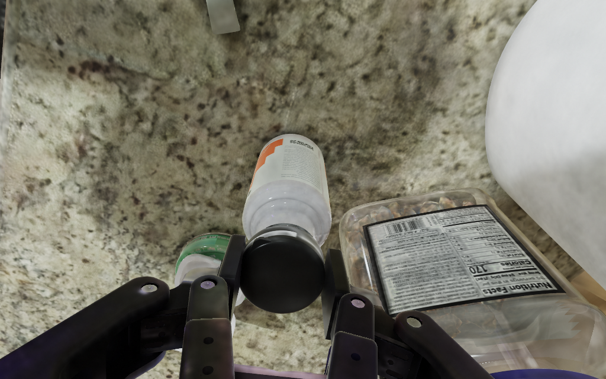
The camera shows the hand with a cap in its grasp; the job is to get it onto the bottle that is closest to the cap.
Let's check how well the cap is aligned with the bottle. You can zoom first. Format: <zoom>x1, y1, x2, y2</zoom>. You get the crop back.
<zoom>210, 200, 350, 340</zoom>
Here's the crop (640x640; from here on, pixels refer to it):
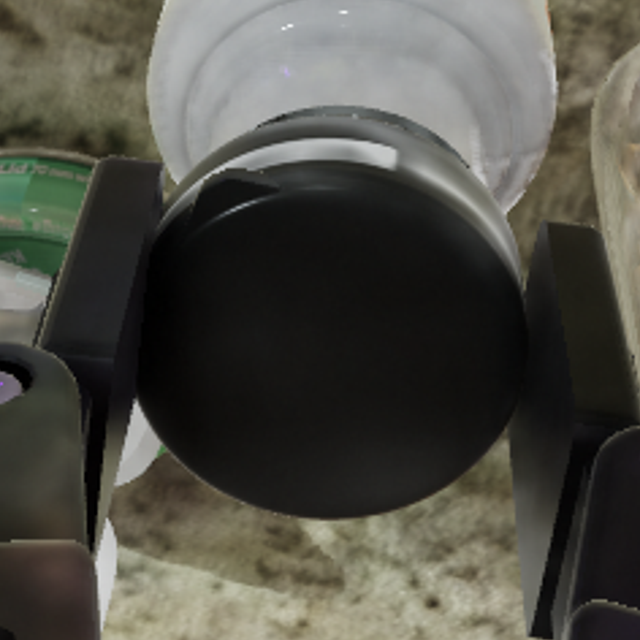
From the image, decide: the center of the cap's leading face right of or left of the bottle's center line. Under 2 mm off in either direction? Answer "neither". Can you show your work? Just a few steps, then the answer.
Leading end at (333, 283), bottle at (342, 225)
Gap along the axis ≈ 5.3 mm
Pushed straight on, it lands at (336, 251)
Its miss has a component of 4.2 px left
Scale that way ≈ 9.17 px/mm
Offset = 4.2 / 9.17 = 0.5 mm
Answer: neither
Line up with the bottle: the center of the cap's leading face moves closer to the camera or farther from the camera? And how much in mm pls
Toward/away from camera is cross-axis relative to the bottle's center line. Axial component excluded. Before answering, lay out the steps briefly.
Leading end at (333, 283), bottle at (342, 225)
Gap along the axis ≈ 5.3 mm
Pushed straight on, it lands at (336, 251)
Its miss has a component of 25.5 px farther from the camera
Scale that way ≈ 7.2 px/mm
Offset = 25.5 / 7.2 = 3.5 mm
Answer: closer, 3.5 mm
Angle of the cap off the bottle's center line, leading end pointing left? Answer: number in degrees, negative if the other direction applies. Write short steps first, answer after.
Leading end at (333, 283)
10 mm back along its center line: (327, 336)
If it were straight, that would be at (328, 349)
The difference has a component of 1.4 px left
At about 9.93 px/mm, that's 1.4 / 9.93 = 0.1 mm
Its tail end leans asin(0.1 / 10) = 1° that way, so its leading end points right
Answer: -1
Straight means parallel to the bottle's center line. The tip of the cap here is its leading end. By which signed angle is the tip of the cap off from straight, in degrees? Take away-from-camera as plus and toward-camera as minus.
+9°
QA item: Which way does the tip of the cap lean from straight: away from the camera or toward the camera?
The tip leans 9° away from the camera.
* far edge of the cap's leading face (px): (321, 440)
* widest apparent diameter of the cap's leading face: 375 px
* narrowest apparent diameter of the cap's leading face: 326 px
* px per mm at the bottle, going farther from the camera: 7.3
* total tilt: 9°
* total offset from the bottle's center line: 3.6 mm
